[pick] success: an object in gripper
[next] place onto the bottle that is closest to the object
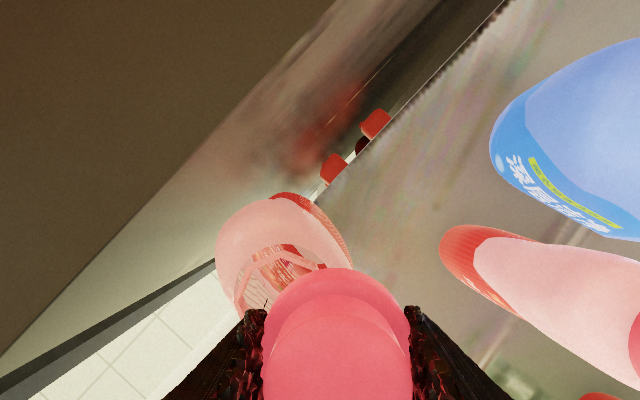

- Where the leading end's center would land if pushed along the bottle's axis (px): (333, 309)
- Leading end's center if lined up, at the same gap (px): (270, 329)

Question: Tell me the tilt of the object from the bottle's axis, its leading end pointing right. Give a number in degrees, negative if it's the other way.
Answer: +1.1
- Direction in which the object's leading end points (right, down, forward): [0.03, 0.01, 1.00]
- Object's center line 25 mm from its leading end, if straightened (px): (339, 388)
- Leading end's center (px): (335, 340)
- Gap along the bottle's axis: 0.026 m
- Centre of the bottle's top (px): (281, 301)
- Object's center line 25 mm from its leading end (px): (337, 386)
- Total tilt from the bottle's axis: 1.5 degrees
